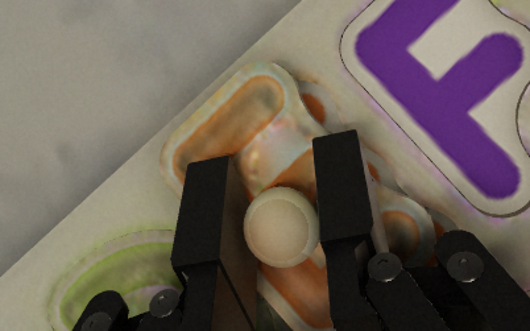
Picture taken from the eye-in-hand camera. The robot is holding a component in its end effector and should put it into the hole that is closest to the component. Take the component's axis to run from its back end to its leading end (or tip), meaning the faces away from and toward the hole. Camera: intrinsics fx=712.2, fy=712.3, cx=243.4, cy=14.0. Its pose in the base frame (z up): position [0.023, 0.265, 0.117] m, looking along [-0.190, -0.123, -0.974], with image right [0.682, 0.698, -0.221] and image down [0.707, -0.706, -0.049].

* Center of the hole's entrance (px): (328, 209)
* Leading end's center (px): (293, 195)
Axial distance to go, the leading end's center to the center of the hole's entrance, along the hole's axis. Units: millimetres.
Hard to tell from nearly end-on: about 0 to 13 mm. A side view would help.
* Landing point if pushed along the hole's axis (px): (300, 186)
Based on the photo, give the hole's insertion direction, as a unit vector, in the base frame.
[0.00, 0.00, -1.00]
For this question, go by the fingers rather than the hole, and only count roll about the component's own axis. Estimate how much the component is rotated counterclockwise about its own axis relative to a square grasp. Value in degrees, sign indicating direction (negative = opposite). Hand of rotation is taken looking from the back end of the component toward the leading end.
32
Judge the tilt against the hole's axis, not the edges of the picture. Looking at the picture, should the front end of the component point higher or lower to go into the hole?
higher
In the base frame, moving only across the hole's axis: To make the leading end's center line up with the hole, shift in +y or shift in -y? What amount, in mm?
+y, 1 mm
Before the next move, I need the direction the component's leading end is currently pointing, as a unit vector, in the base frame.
[0.04, -0.04, -1.00]
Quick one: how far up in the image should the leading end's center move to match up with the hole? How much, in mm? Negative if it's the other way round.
-4
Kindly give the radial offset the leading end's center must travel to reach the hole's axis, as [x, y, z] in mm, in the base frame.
[6.5, 1.0, 0.0]
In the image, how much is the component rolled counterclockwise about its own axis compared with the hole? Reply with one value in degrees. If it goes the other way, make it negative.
1
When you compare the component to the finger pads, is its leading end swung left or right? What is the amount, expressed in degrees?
0°
